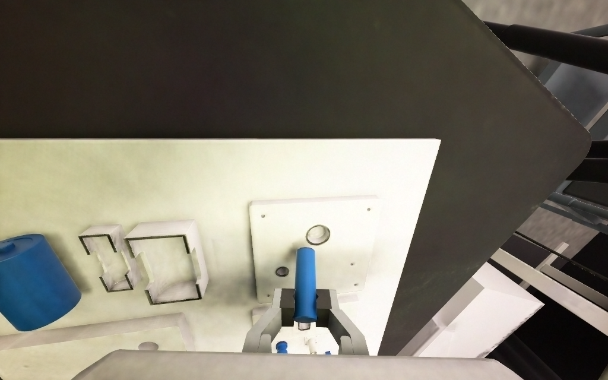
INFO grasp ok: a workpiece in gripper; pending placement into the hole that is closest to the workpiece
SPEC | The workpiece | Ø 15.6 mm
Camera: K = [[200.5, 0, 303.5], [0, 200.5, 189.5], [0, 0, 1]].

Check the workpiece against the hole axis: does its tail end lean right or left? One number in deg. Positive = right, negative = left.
-15
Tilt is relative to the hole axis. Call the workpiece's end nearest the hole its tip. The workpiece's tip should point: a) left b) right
a
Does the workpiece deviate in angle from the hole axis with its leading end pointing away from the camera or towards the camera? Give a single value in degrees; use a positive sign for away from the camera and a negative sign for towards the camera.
-17
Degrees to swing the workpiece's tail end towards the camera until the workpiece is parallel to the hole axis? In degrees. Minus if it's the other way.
+17
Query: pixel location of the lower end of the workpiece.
(305,251)
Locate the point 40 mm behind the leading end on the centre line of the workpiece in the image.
(305,304)
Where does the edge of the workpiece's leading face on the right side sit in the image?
(315,250)
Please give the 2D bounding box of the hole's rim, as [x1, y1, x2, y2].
[307, 226, 328, 243]
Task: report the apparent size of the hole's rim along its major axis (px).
21 px
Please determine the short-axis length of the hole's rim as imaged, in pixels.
17 px
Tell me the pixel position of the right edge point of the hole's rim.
(328,232)
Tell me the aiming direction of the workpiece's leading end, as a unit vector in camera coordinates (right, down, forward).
[0.02, -0.69, 0.72]
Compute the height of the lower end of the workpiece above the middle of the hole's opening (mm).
11 mm
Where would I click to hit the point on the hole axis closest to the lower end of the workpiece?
(321,243)
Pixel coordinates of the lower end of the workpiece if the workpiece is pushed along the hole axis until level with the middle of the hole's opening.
(303,243)
